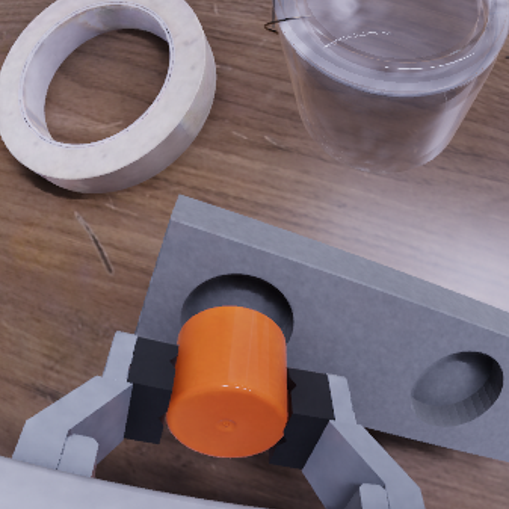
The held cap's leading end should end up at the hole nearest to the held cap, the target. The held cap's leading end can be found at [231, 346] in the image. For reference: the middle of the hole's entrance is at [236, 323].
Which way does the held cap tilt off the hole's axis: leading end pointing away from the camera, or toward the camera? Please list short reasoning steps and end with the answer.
If it were straight, the held cap would be seen about 37° from end-on
It's seen about 45° from end-on
Its back end leans 45 - 37 = 8° away from the camera, so its leading end points toward the camera
So: Toward

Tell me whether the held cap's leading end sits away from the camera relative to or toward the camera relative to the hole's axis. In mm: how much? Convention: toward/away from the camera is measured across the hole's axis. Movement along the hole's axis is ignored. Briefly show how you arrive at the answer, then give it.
Leading end at [231, 346], hole at [236, 323]
Gap along the axis ≈ 15.0 mm
Pushed straight in, it lands at [234, 313]
Its miss has a component of 10.0 px toward the camera
Scale that way ≈ 3.09 px/mm
Offset = 10.0 / 3.09 = 3.2 mm
So: Toward, 3.2 mm

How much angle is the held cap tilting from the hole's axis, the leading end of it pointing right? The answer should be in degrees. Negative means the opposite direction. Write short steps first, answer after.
Leading end at [231, 346]
20 mm back along its center line: [227, 410]
If it were straight, that would be at [226, 401]
The difference has a component of 1.3 px right
At about 4.59 px/mm, that's 1.3 / 4.59 = 0.3 mm
Its back end leans asin(0.3 / 20) = 1° that way, so its leading end points left
So: -1
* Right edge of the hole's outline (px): [293, 328]
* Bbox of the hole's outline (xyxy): [180, 273, 293, 367]
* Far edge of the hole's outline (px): [233, 367]
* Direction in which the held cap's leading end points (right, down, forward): [0.05, -0.63, 0.77]
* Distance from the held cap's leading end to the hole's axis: 3.3 mm
